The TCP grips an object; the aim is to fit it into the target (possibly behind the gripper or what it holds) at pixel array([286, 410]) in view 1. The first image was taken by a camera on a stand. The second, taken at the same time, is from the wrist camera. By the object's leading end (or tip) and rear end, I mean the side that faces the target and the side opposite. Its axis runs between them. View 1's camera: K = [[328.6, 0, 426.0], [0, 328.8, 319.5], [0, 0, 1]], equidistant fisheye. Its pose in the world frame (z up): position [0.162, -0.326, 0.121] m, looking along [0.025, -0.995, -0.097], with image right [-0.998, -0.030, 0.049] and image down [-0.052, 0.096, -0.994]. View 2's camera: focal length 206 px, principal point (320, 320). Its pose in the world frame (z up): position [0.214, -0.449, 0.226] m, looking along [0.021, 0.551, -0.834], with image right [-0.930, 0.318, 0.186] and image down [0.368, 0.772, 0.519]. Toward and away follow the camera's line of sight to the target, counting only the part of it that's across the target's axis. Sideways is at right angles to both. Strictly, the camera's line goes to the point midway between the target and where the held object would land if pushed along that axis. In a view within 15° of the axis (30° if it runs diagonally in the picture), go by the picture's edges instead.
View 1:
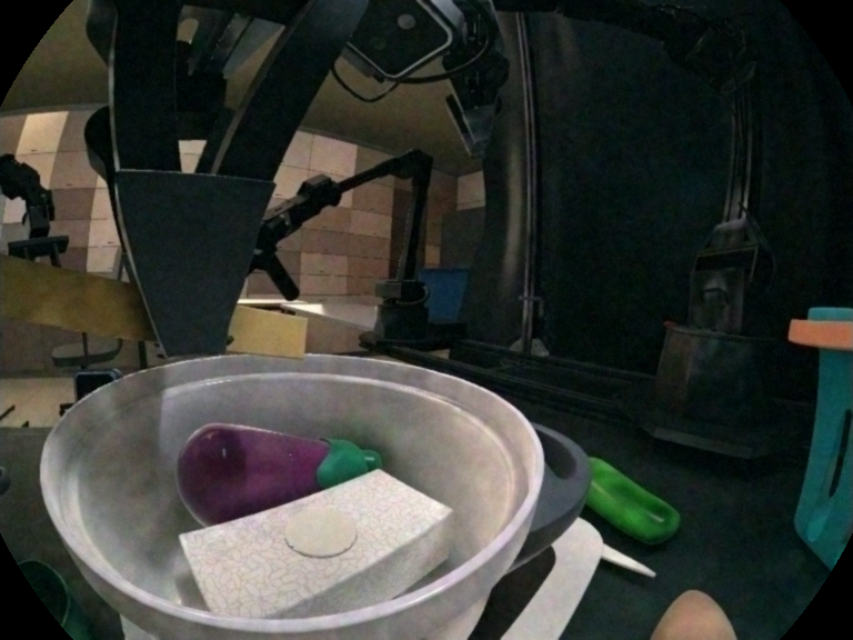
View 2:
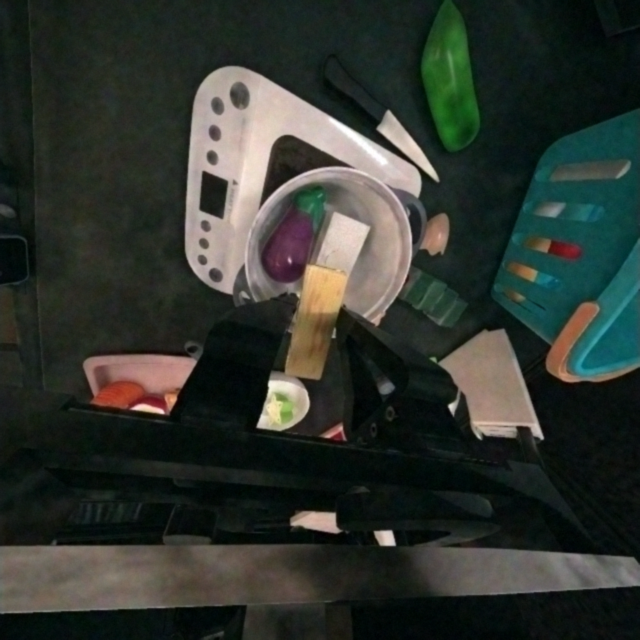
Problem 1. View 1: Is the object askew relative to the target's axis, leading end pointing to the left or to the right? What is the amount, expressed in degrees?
9 degrees left
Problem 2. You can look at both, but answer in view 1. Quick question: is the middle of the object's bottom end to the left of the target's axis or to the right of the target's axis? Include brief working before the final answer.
Leading end at (135, 338), target at (286, 410)
Gap along the axis ≈ 18.5 mm
Pushed straight in, it lands at (147, 423)
Its miss has a component of 142.0 px to the left
Scale that way ≈ 4.16 px/mm
Offset = 142.0 / 4.16 = 34.1 mm
Answer: Left
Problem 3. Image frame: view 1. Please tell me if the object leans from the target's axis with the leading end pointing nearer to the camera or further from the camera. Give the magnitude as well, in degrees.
10 degrees nearer
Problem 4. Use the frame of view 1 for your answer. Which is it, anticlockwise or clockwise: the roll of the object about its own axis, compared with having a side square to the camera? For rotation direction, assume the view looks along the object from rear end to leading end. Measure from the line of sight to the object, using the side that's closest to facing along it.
Anticlockwise
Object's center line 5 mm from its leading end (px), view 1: (138, 314)
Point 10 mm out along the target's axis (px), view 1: (284, 370)
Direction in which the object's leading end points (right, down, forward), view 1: [-0.07, 0.99, -0.13]
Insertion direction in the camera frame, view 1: [-0.05, 0.99, 0.10]
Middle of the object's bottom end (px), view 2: (313, 322)
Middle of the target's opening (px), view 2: (333, 270)
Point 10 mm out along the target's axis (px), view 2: (337, 275)
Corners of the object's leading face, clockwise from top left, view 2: (307, 262), (345, 271), (318, 372), (284, 368)
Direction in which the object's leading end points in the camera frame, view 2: [-0.12, -0.32, 0.94]
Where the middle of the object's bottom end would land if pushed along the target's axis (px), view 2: (309, 309)
